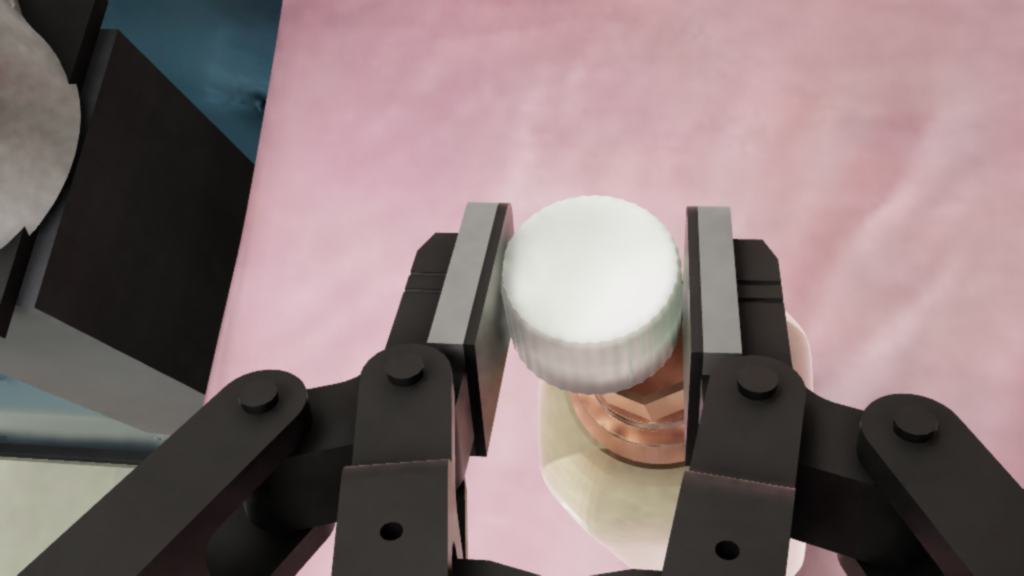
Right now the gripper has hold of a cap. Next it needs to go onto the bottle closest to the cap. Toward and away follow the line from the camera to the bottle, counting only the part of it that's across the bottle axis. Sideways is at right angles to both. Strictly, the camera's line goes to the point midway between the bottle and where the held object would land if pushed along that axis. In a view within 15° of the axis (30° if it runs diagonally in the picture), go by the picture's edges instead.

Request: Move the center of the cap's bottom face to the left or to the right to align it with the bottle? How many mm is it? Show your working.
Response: Lower end at (595,318), bottle at (645,338)
Gap along the axis ≈ 10.9 mm
Pushed straight on, it lands at (604,337)
Its miss has a component of 36.3 px to the left
Scale that way ≈ 5.76 px/mm
Offset = 36.3 / 5.76 = 6.3 mm
So: Right, 6.3 mm
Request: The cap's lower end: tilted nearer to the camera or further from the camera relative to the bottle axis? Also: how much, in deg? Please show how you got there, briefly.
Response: Lower end at (595,318)
10 mm back along its center line: (591,286)
If it were straight, that would be at (585,298)
The difference has a component of 9.3 px further from the camera
At about 5.89 px/mm, that's 9.3 / 5.89 = 1.6 mm
Its upper end leans asin(1.6 / 10) = 9° that way, so its lower end points nearer to the camera
So: Nearer, 9°
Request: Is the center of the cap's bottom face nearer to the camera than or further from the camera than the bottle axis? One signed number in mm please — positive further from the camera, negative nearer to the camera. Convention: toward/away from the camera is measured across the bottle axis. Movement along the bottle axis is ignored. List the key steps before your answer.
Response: Lower end at (595,318), bottle at (645,338)
Gap along the axis ≈ 10.9 mm
Pushed straight on, it lands at (604,337)
Its miss has a component of 17.0 px further from the camera
Scale that way ≈ 5.46 px/mm
Offset = 17.0 / 5.46 = 3.1 mm
So: 3.1
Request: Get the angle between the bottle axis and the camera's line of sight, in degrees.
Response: 18°
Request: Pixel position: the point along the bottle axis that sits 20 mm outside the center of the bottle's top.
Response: (630,301)
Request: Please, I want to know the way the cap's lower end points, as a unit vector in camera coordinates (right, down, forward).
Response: [0.12, 0.53, 0.84]
